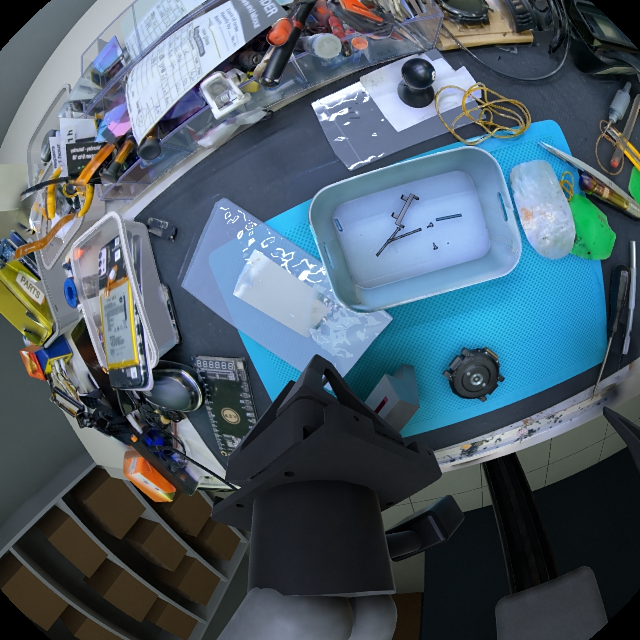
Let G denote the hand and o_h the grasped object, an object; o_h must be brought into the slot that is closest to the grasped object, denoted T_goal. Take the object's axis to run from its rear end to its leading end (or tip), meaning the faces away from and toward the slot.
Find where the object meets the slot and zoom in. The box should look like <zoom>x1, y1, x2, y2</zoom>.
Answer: <zoom>310, 340, 420, 450</zoom>
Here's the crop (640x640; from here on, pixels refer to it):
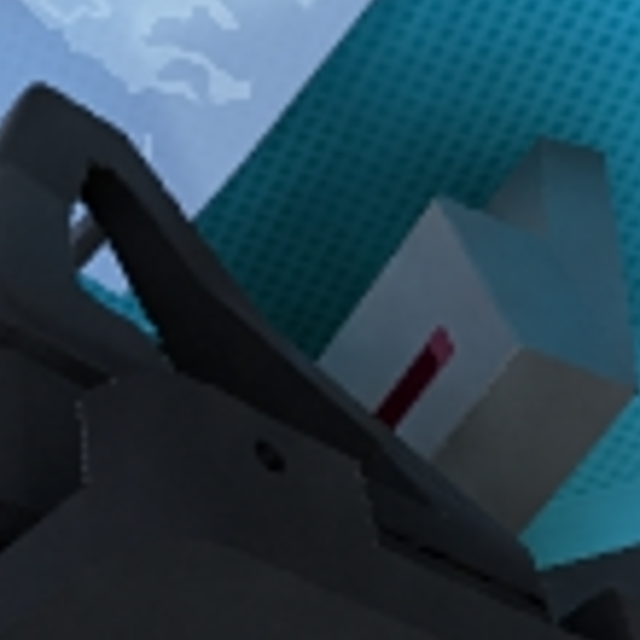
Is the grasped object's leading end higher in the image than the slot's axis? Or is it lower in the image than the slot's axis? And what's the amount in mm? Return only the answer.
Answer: Higher, 6.3 mm
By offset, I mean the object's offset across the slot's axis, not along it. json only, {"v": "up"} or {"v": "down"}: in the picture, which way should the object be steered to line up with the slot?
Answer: {"v": "down"}
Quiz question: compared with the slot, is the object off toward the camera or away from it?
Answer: Away from it
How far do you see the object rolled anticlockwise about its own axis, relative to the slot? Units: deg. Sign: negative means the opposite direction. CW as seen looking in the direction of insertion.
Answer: -1
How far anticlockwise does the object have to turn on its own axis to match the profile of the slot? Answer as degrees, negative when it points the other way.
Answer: 1
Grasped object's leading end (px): (110, 287)
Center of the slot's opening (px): (371, 437)
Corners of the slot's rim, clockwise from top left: (428, 343), (440, 367), (314, 527), (306, 502)
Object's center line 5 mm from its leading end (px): (78, 266)
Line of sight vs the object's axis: 69°
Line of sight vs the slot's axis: 58°
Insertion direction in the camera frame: [0.87, 0.42, 0.26]
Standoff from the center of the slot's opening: 33.3 mm
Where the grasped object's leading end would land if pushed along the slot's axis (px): (332, 370)
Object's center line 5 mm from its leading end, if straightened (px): (74, 273)
